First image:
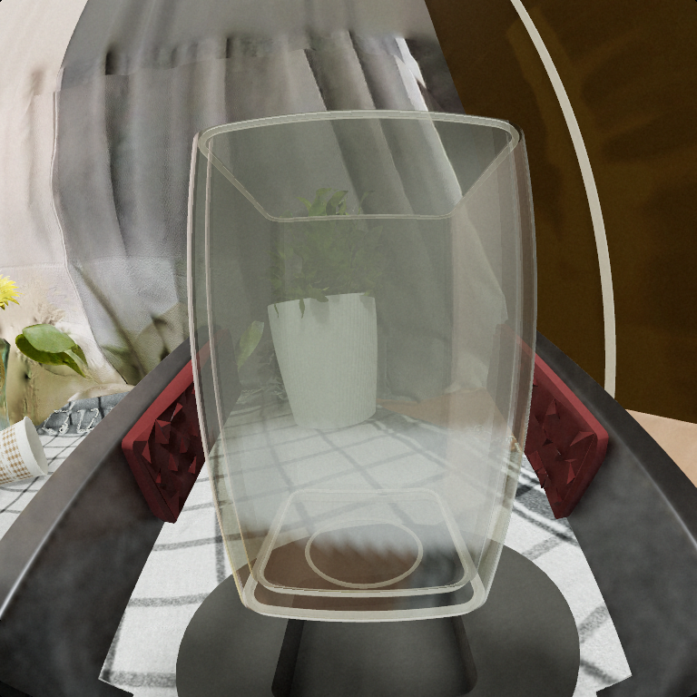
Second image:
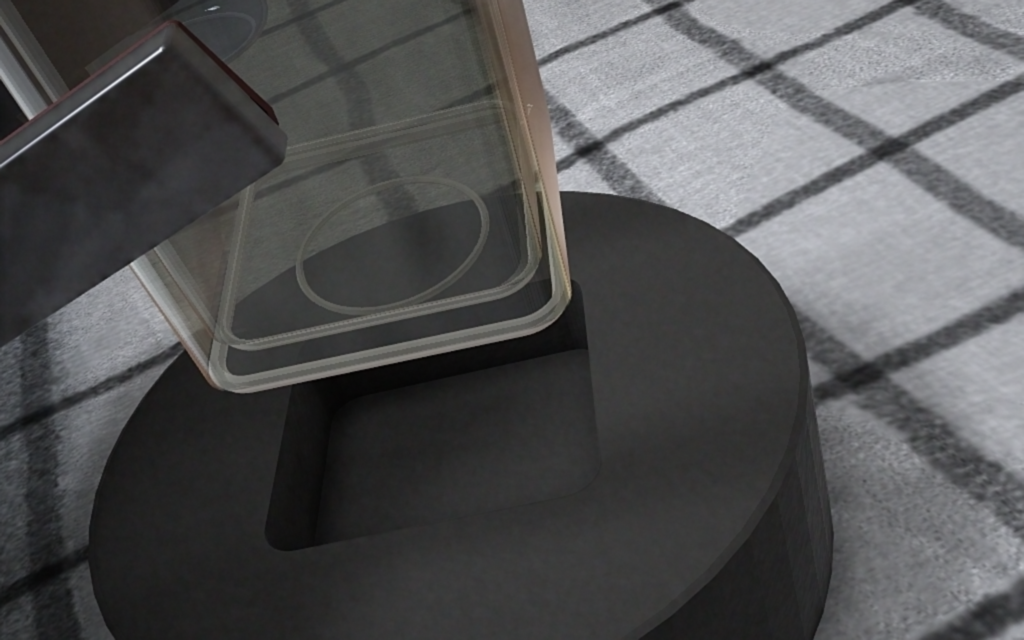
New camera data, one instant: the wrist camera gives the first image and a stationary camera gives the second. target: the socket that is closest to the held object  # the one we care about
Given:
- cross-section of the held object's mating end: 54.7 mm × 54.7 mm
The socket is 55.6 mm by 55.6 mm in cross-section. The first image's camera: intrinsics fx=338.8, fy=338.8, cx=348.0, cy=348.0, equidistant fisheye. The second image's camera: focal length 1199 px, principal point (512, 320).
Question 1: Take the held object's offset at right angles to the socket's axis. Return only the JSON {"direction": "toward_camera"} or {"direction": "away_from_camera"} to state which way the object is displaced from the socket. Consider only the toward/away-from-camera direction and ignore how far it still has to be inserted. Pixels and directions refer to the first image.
{"direction": "away_from_camera"}

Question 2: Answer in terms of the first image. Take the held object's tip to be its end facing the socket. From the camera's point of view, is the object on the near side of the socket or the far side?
The far side.

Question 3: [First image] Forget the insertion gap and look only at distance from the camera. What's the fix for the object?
Move it toward the camera.

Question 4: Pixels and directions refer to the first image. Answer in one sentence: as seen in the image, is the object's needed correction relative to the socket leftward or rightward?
Its needed correction is leftward.

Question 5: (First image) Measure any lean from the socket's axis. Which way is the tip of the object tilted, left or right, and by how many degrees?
Left, 6 degrees

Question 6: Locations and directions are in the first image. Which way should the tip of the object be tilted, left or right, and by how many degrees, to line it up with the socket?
Right, 6 degrees

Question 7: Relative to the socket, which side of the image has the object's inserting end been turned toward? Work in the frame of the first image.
Left
